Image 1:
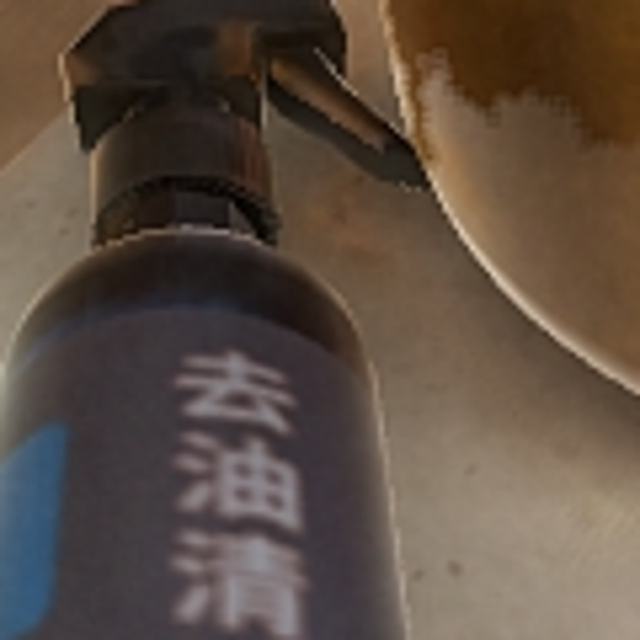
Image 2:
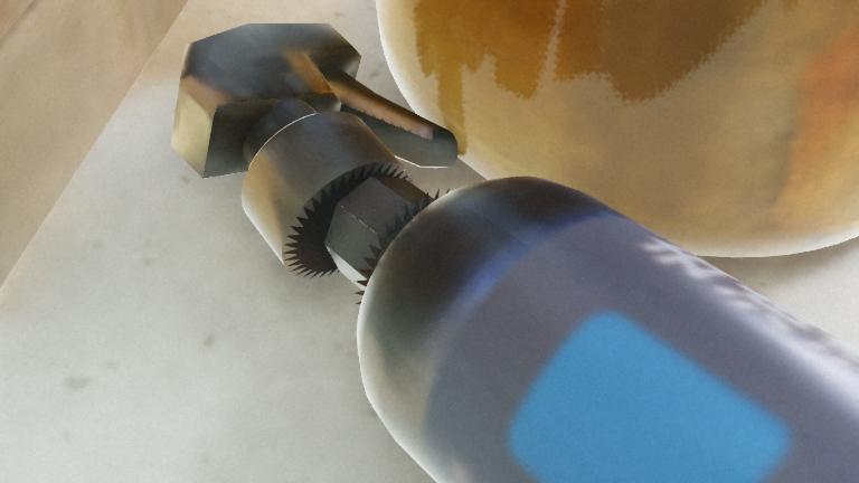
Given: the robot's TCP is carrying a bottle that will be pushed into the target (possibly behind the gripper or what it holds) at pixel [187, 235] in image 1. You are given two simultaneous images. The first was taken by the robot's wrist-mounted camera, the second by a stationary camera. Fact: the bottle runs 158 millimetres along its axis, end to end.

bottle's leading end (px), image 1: [188, 244]
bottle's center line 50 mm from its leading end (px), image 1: [185, 471]
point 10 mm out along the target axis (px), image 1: [190, 284]
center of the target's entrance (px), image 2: [351, 223]
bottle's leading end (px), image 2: [372, 225]
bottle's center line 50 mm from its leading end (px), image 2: [560, 370]
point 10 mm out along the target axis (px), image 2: [380, 258]
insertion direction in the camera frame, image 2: [-0.58, -0.67, 0.47]
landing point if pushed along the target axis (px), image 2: [357, 206]
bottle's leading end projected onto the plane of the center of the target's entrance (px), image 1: [187, 219]
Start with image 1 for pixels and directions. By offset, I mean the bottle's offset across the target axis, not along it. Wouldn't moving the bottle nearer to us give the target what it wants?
No
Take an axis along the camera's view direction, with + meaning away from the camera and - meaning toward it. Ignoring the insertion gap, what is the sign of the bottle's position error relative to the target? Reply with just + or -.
-
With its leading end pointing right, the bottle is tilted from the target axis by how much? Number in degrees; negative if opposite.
3
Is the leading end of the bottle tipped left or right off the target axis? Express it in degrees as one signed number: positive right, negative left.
3
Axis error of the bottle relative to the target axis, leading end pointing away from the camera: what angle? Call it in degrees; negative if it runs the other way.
16
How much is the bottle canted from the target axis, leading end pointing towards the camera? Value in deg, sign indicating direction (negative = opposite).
-16
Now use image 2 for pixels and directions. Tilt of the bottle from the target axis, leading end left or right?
left
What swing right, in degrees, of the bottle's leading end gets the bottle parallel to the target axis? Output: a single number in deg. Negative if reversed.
9
